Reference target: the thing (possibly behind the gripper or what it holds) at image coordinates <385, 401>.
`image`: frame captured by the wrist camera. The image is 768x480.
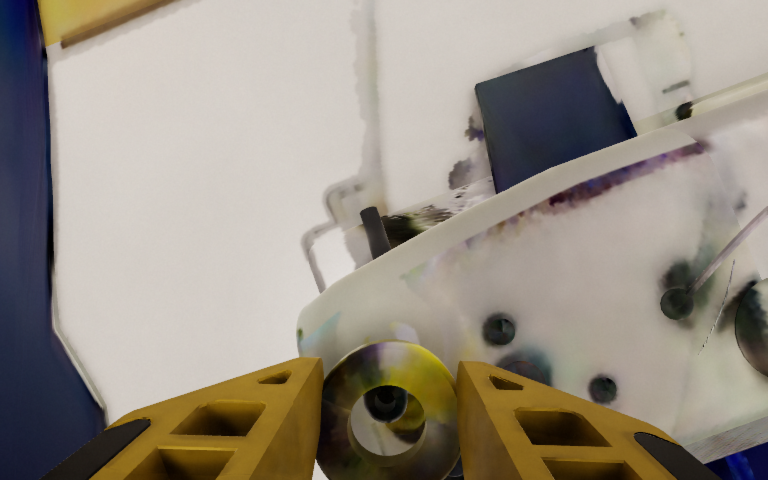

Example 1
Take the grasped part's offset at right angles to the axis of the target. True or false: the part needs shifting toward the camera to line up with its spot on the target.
True
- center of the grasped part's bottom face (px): (386, 415)
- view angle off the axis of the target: 20°
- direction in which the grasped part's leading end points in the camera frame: [0.03, 0.04, 1.00]
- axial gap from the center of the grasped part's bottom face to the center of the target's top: 5 mm
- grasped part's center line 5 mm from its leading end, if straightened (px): (385, 424)
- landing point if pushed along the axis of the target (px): (387, 408)
